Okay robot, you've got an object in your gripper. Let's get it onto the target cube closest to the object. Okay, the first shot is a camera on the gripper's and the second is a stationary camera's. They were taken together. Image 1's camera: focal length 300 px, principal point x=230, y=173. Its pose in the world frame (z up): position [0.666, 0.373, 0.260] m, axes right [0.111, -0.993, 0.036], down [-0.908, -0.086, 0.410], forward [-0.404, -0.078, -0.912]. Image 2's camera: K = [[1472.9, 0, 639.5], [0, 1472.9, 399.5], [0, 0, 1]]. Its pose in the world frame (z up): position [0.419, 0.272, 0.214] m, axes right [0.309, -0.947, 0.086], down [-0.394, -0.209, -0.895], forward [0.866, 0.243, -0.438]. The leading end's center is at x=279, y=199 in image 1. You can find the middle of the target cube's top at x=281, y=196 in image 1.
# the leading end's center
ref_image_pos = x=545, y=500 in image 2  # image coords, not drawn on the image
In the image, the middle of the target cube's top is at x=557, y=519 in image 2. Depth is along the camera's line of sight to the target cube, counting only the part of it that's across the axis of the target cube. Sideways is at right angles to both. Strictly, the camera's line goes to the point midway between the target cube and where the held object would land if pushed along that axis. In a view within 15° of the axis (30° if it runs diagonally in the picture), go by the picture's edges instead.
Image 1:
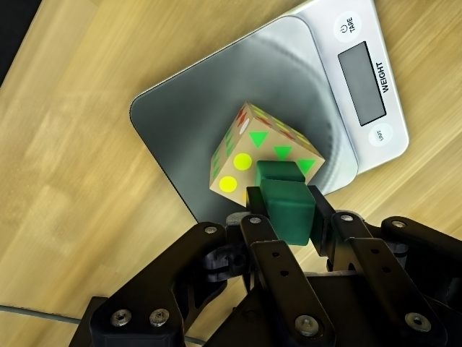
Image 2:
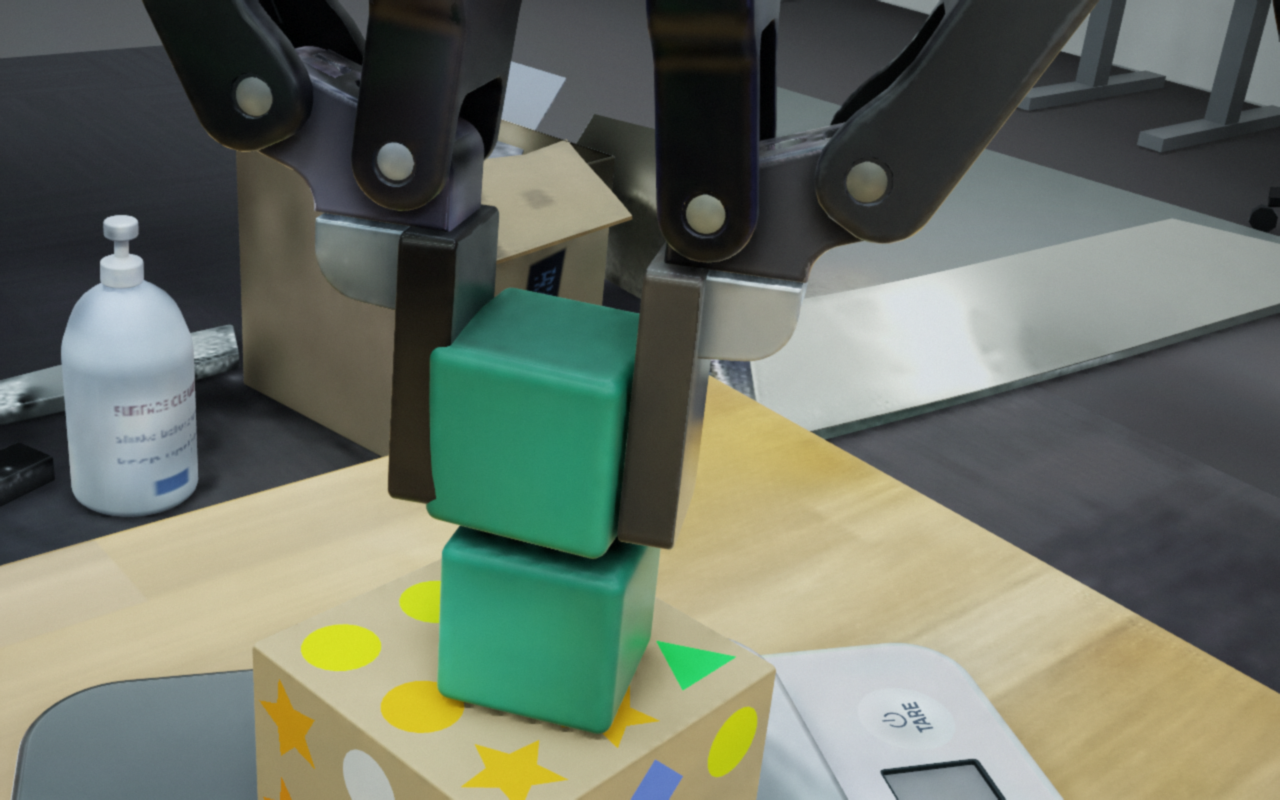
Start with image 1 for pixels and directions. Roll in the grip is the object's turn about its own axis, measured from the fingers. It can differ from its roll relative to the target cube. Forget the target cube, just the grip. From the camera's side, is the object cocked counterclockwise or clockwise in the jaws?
clockwise

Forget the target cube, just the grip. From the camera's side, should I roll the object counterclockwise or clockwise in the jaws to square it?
counterclockwise

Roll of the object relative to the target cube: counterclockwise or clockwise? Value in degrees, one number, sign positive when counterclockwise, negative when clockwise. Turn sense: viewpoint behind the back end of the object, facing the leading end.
-4

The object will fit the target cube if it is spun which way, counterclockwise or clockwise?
counterclockwise

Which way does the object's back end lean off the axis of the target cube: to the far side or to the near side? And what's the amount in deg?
0°

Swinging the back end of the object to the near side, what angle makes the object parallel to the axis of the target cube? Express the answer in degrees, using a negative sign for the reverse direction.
0
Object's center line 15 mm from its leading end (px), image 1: x=284, y=213
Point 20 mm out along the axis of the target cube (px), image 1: x=288, y=215
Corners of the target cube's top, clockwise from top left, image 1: x=262, y=176, x=306, y=177, x=299, y=215, x=257, y=214
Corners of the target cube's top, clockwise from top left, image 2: x=502, y=462, x=667, y=495, x=621, y=585, x=439, y=545
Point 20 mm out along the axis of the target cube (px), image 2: x=567, y=391
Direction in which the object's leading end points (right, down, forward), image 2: [-0.09, 0.90, 0.43]
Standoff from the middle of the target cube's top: 3 mm
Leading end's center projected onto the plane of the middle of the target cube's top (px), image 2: x=544, y=518
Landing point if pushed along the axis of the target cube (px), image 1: x=278, y=197
